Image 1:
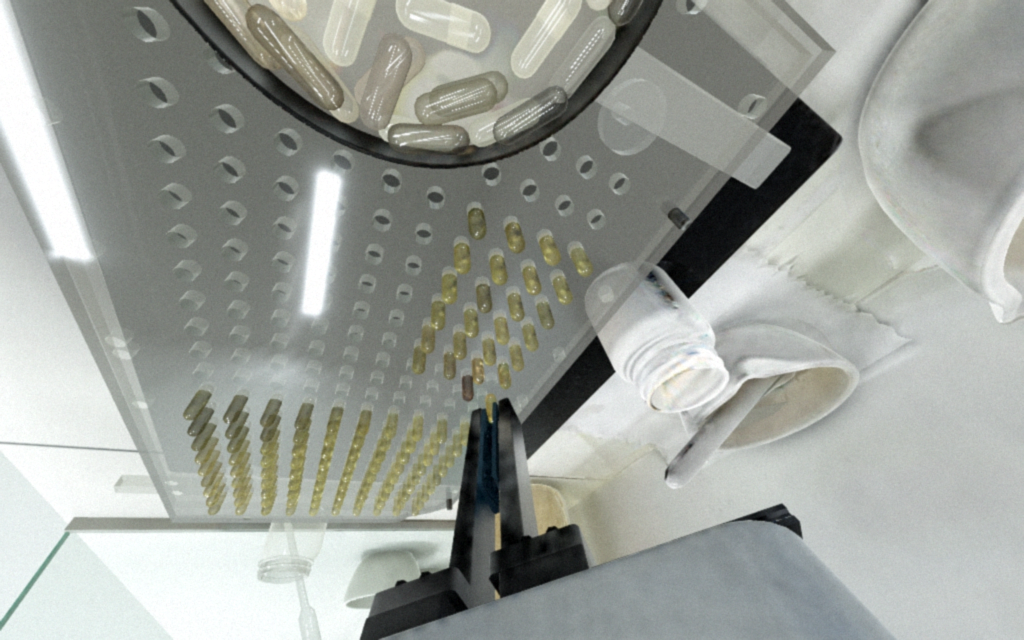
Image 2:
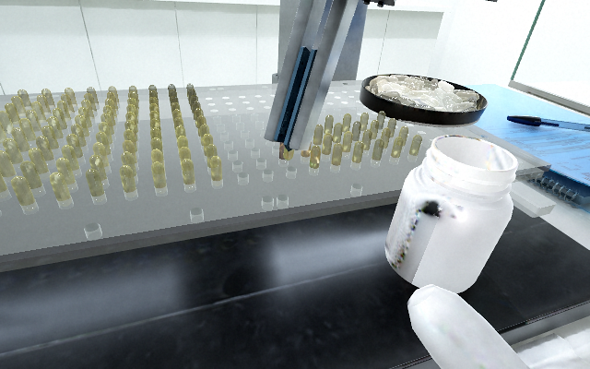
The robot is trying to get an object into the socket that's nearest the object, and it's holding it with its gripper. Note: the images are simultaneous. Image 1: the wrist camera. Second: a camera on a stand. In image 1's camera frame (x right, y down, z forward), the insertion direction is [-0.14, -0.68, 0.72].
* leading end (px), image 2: [287, 159]

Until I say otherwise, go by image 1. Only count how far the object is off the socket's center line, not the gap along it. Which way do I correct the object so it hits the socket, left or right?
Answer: right

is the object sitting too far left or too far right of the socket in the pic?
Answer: too far left
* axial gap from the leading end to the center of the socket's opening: 6.4 mm

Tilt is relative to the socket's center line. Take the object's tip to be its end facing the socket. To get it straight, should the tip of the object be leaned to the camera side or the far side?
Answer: Lean it 9° to the camera side.

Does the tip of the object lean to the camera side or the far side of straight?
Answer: It leans to the far side, by 9°.
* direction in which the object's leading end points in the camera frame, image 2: [-0.19, 0.88, 0.44]

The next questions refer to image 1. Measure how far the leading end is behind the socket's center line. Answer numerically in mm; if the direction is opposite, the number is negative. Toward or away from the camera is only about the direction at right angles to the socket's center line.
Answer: 2.4

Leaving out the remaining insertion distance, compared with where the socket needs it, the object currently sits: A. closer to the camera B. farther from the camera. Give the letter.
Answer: B
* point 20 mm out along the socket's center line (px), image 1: [495, 413]
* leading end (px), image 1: [490, 395]
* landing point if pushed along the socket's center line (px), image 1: [489, 385]
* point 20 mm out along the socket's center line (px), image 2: [293, 139]
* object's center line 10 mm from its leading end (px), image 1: [491, 408]
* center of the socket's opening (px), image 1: [492, 383]
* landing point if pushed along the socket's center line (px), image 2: [286, 168]
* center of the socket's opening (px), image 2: [291, 168]
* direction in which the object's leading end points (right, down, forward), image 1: [-0.15, -0.55, 0.82]

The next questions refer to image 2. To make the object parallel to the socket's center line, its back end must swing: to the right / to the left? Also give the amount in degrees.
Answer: Hard to tell from this view: probably between 23° left and 5° right. A closer look or another angle would help.
